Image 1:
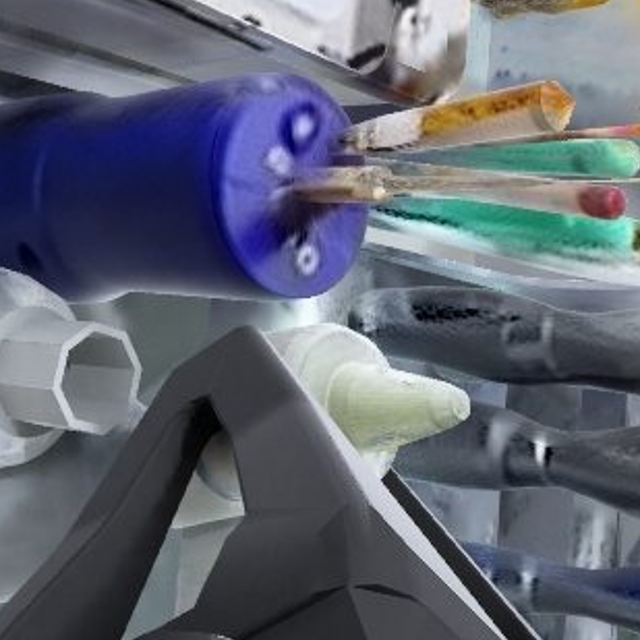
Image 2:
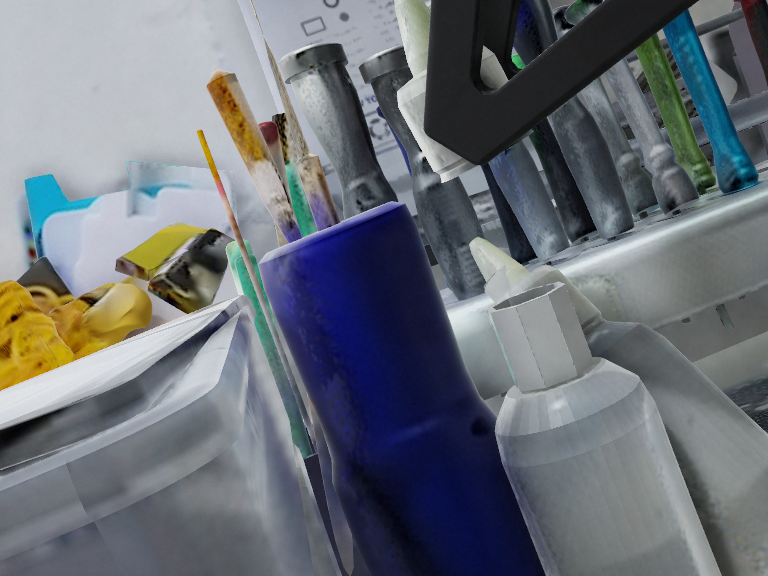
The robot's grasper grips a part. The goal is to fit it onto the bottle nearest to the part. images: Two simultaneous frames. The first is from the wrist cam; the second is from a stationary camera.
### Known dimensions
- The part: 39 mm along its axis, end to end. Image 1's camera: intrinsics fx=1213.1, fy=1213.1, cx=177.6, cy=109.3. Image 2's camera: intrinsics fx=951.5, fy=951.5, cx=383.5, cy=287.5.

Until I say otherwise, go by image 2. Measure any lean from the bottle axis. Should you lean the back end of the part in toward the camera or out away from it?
away

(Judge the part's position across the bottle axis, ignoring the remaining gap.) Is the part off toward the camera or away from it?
away

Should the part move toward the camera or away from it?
toward

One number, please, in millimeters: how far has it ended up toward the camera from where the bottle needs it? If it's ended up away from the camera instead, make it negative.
-3.0 mm

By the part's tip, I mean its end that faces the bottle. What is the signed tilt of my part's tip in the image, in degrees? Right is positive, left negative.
8.0°

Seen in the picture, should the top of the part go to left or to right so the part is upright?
right

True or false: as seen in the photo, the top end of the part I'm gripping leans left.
True

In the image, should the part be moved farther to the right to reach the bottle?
No

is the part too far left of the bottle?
no
